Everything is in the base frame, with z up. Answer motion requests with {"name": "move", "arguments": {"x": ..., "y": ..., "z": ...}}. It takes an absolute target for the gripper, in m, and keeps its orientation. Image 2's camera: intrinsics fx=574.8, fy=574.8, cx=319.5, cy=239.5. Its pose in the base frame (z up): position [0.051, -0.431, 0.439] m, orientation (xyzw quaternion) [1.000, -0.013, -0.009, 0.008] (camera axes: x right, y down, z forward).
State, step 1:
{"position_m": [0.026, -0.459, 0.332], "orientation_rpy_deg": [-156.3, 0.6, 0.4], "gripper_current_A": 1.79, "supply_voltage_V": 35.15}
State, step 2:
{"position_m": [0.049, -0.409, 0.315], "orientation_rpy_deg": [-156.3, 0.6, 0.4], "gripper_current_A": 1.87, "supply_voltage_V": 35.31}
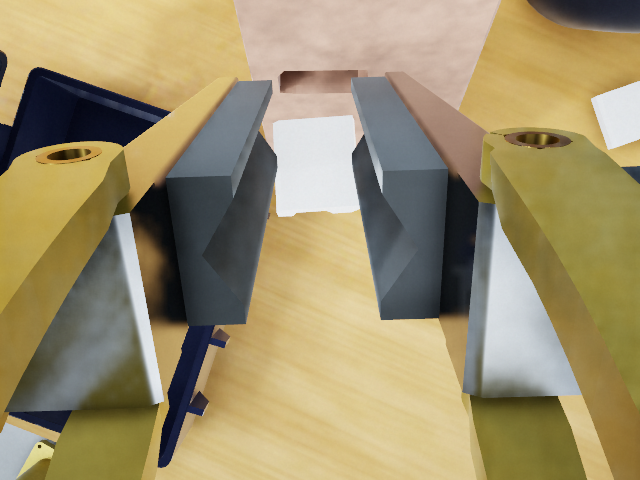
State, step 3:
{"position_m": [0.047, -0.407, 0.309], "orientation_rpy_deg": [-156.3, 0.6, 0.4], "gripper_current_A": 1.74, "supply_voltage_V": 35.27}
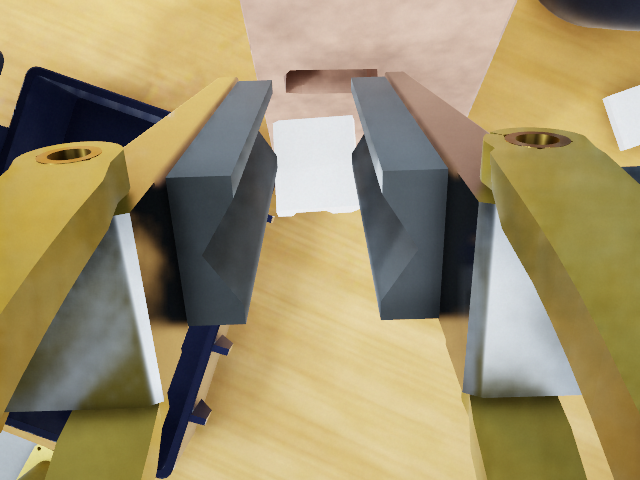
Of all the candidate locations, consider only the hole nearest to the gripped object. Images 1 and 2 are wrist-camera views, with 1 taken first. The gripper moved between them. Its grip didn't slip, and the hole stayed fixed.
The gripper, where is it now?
[0.047, -0.407, 0.309]

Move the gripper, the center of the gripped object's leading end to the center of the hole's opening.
{"name": "move", "arguments": {"x": 0.052, "y": -0.395, "z": 0.299}}
